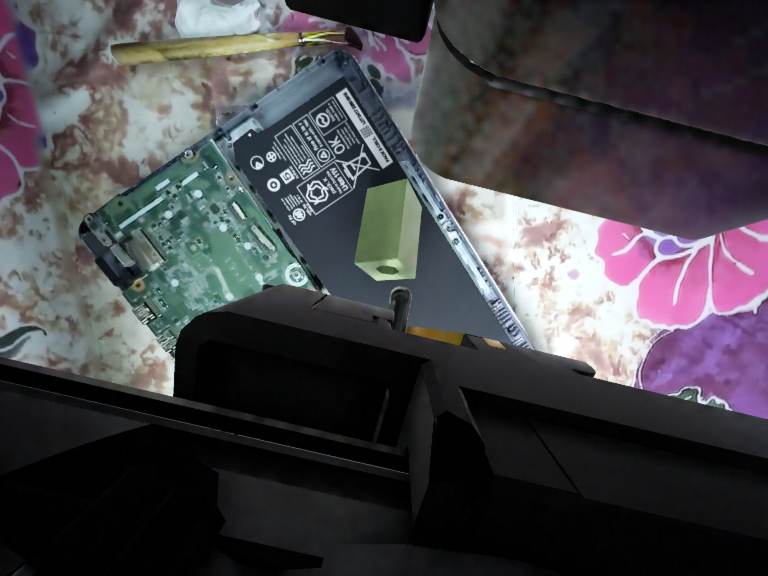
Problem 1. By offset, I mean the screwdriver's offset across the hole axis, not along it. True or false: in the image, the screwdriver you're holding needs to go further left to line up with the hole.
True
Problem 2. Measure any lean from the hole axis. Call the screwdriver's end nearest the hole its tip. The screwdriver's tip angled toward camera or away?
away
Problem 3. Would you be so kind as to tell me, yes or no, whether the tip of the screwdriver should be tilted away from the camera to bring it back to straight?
No
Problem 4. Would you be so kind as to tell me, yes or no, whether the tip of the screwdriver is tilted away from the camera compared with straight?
Yes
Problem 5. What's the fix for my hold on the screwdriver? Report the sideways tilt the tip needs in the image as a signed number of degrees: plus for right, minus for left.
-5°
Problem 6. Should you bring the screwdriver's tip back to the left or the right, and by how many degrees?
The left, 5°
